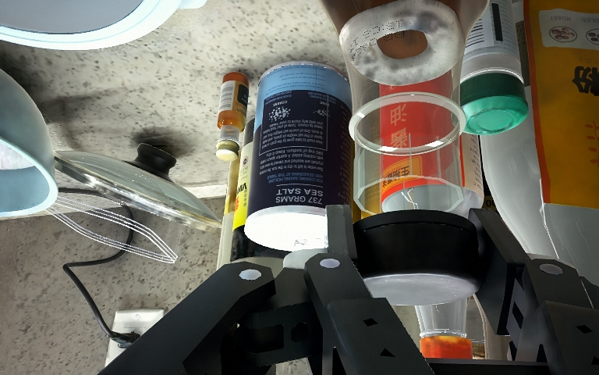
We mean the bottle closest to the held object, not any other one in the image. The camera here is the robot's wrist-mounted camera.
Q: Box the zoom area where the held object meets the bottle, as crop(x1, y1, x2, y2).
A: crop(300, 80, 520, 300)
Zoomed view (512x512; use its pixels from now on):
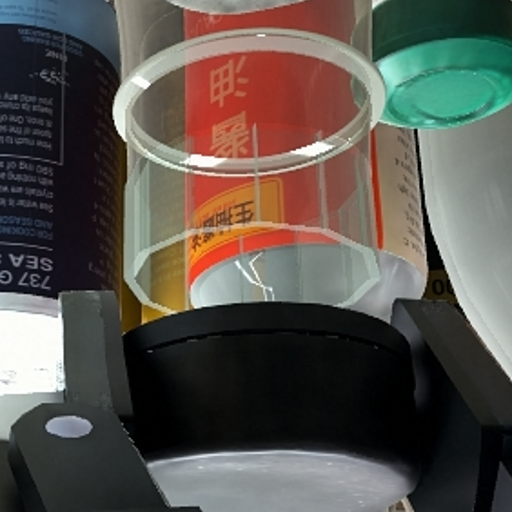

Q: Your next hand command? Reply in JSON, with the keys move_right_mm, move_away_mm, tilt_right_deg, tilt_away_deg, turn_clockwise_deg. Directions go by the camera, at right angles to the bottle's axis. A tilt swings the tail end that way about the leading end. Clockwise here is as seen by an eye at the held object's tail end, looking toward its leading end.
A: {"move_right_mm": -0.1, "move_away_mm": 0.1, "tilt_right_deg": -1, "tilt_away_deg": 0, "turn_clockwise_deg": 0}

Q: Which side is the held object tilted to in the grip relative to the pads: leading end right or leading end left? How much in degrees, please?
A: 0°

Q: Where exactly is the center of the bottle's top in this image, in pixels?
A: (250, 278)

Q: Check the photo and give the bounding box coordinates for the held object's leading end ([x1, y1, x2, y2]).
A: [104, 297, 410, 406]

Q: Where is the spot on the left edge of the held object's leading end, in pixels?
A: (105, 363)

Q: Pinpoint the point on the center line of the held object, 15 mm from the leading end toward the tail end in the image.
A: (260, 467)

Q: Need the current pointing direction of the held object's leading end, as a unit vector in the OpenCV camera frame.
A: [0.04, -0.90, 0.44]

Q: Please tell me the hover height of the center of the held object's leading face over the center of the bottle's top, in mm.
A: 12 mm

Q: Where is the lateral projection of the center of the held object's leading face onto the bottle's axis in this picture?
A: (253, 358)

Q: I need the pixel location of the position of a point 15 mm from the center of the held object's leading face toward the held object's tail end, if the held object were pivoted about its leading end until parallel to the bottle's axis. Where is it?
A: (258, 468)

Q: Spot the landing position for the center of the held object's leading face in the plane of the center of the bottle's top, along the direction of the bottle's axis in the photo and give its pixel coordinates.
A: (251, 278)

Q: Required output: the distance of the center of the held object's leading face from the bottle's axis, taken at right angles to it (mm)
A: 0 mm
